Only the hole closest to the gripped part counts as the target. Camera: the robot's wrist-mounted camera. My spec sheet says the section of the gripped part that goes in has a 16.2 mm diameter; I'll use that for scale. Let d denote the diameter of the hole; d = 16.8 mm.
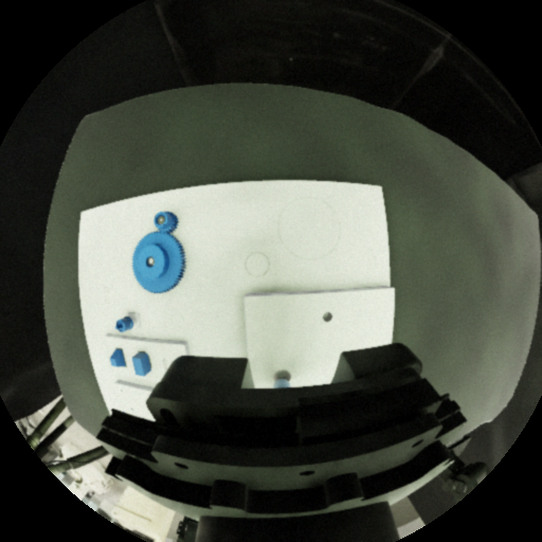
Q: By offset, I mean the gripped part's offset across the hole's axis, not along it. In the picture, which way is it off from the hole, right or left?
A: left
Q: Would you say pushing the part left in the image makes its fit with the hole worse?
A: Yes
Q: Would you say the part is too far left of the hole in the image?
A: Yes
